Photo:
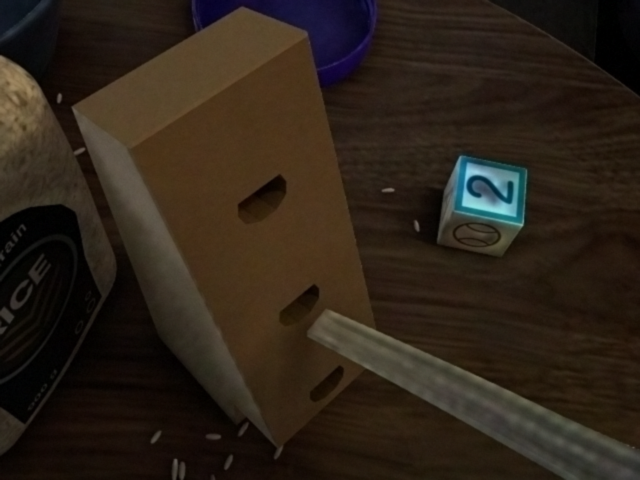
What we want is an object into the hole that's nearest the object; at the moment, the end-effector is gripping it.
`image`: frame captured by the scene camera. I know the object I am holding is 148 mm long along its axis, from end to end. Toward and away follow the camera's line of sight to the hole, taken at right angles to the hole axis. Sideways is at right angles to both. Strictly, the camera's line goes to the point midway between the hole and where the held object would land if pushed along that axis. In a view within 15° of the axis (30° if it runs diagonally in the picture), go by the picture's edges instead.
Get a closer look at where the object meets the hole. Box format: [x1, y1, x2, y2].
[220, 220, 450, 450]
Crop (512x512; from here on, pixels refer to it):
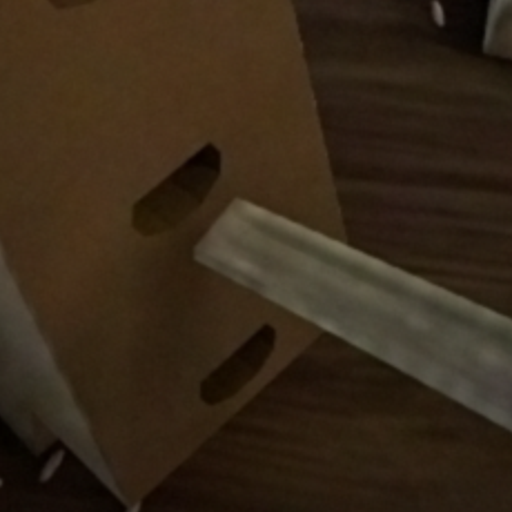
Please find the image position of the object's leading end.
(218, 230)
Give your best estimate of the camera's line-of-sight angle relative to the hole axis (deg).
54.1 degrees
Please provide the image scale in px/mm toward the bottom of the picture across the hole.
7.9
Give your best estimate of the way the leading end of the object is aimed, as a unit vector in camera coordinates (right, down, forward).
[-0.79, -0.32, 0.52]
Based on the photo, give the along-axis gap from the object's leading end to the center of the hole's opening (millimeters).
7.9 mm
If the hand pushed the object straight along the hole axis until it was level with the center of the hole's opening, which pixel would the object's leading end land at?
(177, 198)
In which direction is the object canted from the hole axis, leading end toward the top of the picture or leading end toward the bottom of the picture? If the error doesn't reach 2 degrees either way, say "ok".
down
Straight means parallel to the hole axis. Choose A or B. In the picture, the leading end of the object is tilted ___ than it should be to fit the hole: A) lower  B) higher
A
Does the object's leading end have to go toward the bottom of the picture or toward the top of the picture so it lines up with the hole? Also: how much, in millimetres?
up, 0.5 mm
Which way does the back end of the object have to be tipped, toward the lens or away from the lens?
Toward the lens
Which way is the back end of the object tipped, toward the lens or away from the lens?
Away from the lens
